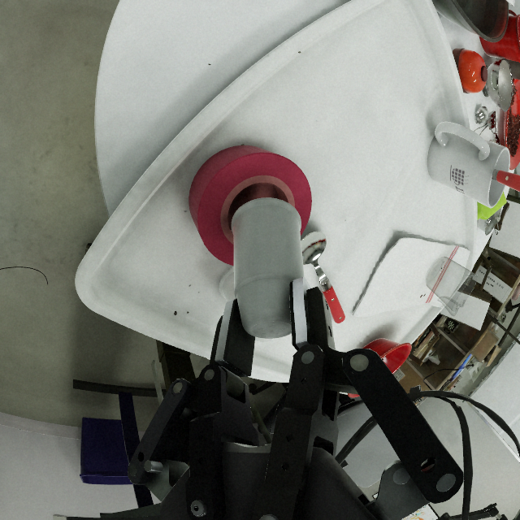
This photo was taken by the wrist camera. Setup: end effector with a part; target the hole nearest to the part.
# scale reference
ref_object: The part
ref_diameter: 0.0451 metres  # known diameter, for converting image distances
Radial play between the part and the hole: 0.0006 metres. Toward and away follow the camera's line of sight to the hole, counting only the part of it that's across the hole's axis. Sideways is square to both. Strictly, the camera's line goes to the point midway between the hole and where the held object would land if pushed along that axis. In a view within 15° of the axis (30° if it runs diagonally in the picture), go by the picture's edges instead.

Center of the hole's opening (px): [259, 214]
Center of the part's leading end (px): [266, 224]
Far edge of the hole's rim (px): [278, 232]
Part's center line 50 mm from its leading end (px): [269, 290]
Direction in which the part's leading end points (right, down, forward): [-0.02, -0.78, 0.63]
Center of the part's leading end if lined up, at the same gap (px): [269, 223]
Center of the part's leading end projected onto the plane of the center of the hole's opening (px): [257, 215]
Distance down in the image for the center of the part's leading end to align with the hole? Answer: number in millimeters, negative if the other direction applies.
-1.8
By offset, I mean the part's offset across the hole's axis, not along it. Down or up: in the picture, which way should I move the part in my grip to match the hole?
up
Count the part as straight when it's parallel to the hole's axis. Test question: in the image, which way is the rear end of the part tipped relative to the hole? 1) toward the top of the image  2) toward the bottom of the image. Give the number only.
2
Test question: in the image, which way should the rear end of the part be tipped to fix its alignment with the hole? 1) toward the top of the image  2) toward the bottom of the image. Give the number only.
1
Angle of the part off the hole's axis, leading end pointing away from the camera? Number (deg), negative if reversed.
0
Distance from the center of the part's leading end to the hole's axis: 2.1 mm
